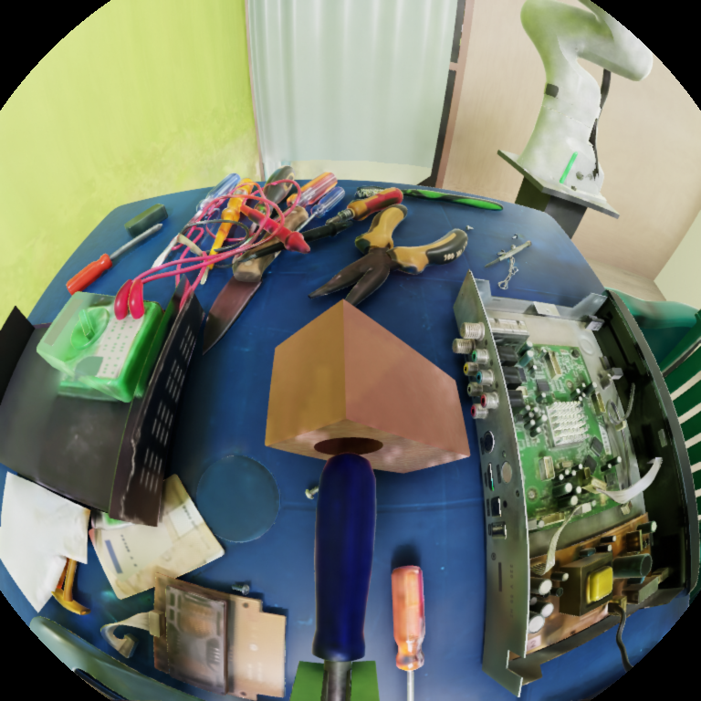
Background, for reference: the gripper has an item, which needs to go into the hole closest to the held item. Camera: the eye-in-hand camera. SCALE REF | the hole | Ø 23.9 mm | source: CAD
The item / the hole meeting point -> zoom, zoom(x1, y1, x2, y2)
zoom(180, 340, 440, 600)
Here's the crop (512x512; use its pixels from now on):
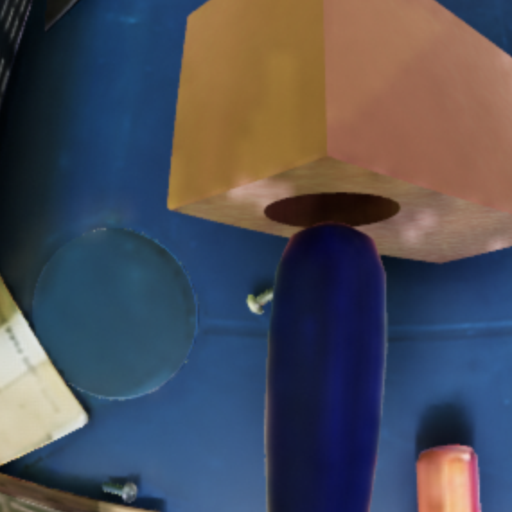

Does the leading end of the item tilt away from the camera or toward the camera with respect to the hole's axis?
away

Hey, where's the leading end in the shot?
(333,229)

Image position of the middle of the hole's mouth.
(332,212)

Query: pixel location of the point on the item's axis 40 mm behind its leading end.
(321,454)

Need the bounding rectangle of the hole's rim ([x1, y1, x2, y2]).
[263, 192, 400, 228]

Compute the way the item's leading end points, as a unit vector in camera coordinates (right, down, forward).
[0.04, -0.74, 0.68]

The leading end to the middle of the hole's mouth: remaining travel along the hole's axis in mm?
2.4 mm

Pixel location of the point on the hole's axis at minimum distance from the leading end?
(332,225)

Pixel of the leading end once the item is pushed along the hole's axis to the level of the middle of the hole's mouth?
(332,216)

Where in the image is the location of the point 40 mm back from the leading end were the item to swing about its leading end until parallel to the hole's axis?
(340,452)

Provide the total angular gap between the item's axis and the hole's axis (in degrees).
9°
